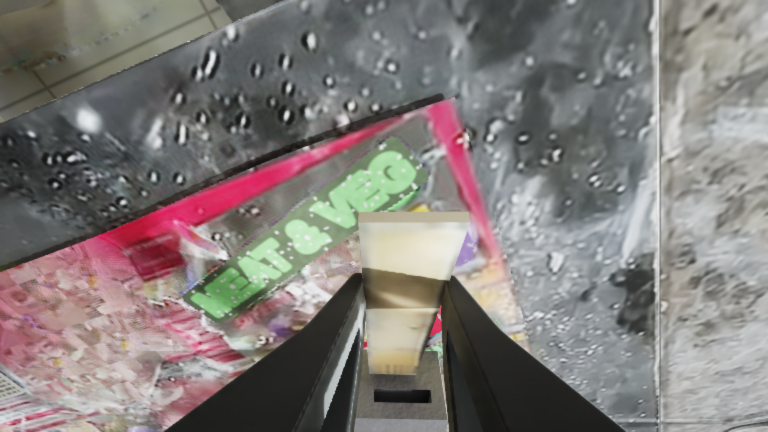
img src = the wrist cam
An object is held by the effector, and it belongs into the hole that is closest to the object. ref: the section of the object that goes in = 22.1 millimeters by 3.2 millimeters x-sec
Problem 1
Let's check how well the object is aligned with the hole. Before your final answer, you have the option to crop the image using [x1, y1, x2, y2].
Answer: [280, 202, 510, 432]
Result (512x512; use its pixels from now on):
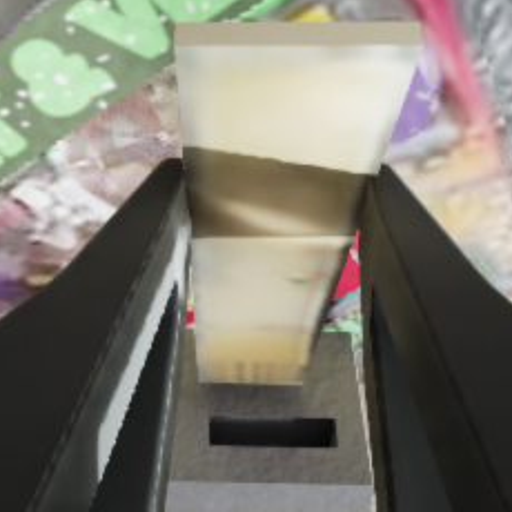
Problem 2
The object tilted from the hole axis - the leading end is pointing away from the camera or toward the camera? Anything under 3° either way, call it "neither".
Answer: away
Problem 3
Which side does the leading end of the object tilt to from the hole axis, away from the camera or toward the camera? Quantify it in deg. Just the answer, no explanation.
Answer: away, 25°
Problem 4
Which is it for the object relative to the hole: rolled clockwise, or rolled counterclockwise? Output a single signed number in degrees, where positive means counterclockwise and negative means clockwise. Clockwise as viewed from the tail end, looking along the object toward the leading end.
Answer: -1
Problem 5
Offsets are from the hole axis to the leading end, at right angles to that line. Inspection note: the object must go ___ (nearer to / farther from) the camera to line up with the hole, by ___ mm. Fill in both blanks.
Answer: Nearer to, 11 mm
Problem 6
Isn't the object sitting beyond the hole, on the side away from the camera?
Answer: Yes
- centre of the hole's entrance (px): (272, 431)
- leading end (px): (250, 376)
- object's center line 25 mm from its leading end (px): (254, 344)
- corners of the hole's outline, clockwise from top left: (209, 415), (334, 418), (338, 448), (208, 445)
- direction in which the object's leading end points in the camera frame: [-0.01, 0.56, 0.83]
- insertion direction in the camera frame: [-0.04, 0.85, 0.52]
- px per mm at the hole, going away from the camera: 4.5
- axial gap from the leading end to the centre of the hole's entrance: 2 mm
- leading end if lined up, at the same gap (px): (273, 426)
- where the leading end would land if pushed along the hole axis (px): (250, 382)
